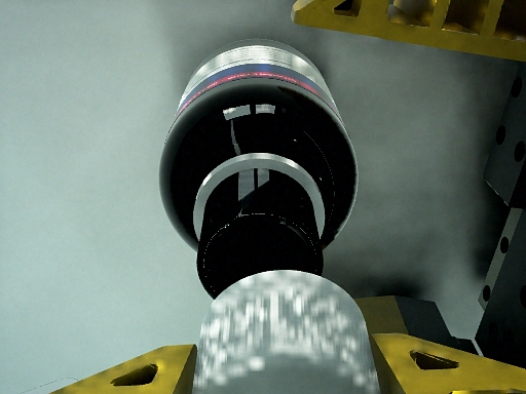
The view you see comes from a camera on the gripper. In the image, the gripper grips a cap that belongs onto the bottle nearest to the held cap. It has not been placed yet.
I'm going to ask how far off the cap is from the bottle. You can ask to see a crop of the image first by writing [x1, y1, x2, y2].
[140, 110, 410, 380]
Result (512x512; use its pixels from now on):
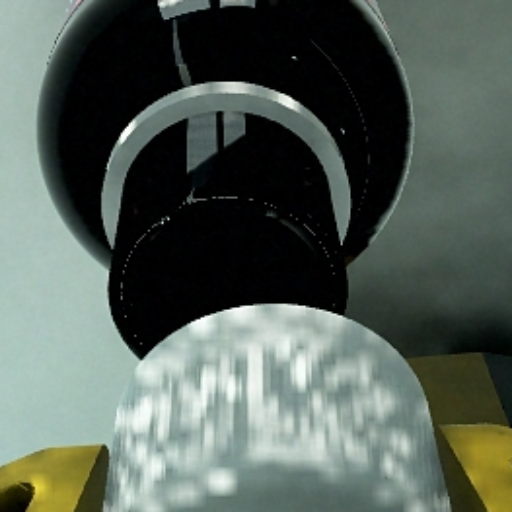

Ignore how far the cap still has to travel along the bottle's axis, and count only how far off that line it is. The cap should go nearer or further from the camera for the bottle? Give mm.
Nearer, 5.9 mm.

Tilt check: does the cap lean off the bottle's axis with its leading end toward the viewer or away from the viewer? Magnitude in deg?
Toward, 1°

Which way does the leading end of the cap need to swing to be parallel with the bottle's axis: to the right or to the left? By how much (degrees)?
Left, 1°

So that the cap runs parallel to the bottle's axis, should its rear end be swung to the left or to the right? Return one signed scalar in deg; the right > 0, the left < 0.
+1
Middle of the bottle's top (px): (228, 293)
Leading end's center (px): (272, 434)
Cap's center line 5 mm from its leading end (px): (274, 473)
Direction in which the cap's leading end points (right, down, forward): [0.01, -0.44, 0.90]
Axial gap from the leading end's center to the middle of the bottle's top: 14.1 mm
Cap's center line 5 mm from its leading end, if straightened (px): (275, 472)
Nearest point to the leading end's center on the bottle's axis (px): (229, 380)
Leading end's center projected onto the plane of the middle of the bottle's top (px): (265, 342)
